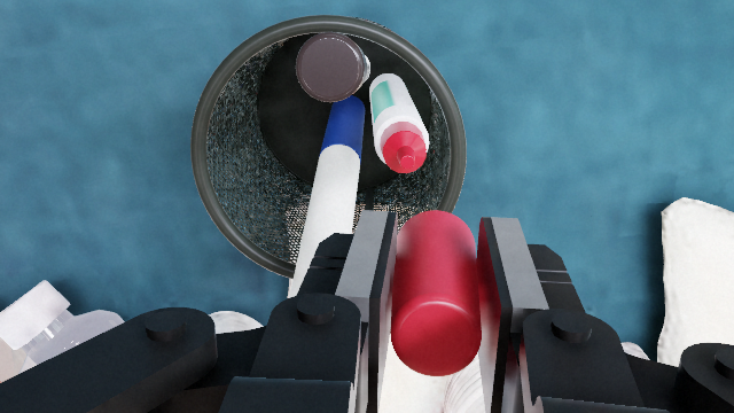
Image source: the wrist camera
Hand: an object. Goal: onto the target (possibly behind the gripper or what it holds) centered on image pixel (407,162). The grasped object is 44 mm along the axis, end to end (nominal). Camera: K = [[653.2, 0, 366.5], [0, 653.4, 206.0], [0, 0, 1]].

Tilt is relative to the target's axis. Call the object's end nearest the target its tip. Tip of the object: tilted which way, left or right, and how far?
4° to the right
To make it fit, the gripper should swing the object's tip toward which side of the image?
Left
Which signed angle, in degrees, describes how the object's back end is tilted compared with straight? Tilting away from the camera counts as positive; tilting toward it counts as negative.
-4°
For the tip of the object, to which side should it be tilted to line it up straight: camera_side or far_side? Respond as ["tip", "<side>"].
["tip", "camera_side"]
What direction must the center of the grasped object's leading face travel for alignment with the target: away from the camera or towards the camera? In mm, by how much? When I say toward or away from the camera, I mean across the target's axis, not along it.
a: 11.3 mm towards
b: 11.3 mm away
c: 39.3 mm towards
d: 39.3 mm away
a
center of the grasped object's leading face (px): x=435, y=248
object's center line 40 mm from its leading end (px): x=435, y=328
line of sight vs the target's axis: 15°
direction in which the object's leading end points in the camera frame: [0.10, -0.26, 0.96]
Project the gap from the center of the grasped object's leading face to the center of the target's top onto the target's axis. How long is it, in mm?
Can't tell exactly when looking along the axis: roughly 24 to 43 mm. A side view would settle it.
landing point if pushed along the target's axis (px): x=425, y=200
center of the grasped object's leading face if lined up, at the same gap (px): x=412, y=202
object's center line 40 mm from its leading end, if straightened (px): x=453, y=341
